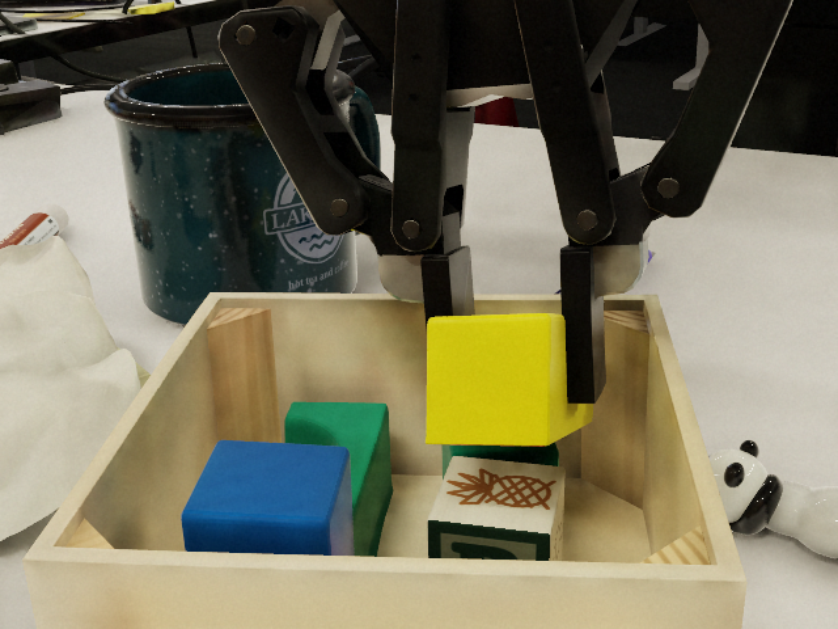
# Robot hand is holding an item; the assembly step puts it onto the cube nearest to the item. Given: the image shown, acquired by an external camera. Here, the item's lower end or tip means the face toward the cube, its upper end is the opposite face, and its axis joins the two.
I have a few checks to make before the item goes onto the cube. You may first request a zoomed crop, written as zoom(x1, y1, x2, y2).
zoom(350, 230, 710, 590)
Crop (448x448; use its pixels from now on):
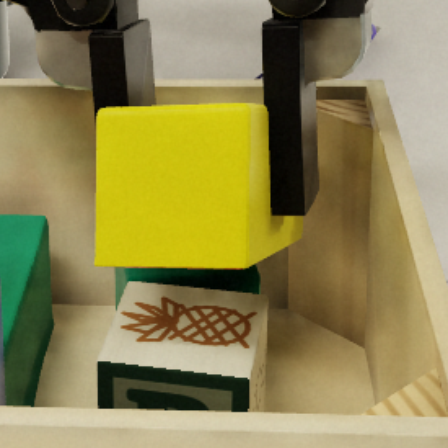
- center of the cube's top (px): (185, 325)
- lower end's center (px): (206, 252)
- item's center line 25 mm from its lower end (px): (204, 126)
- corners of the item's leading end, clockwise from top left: (91, 267), (173, 237), (303, 239), (249, 270)
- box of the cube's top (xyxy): [92, 278, 271, 378]
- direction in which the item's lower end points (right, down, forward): [0.02, 1.00, -0.01]
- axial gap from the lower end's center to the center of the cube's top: 14 mm
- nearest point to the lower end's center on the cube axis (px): (184, 263)
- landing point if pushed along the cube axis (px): (206, 313)
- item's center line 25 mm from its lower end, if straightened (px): (207, 138)
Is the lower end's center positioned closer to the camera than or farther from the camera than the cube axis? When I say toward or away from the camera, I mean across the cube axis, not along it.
farther
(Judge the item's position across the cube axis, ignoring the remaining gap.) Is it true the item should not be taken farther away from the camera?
Yes
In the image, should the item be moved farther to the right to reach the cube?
No
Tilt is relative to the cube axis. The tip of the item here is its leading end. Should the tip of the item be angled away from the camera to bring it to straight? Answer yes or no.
yes
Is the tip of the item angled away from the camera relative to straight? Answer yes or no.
no
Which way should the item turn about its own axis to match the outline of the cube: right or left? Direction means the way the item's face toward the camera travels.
right
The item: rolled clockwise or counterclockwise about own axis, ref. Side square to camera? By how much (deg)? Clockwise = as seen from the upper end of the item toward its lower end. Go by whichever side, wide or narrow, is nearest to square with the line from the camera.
clockwise, 13°
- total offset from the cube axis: 6 mm
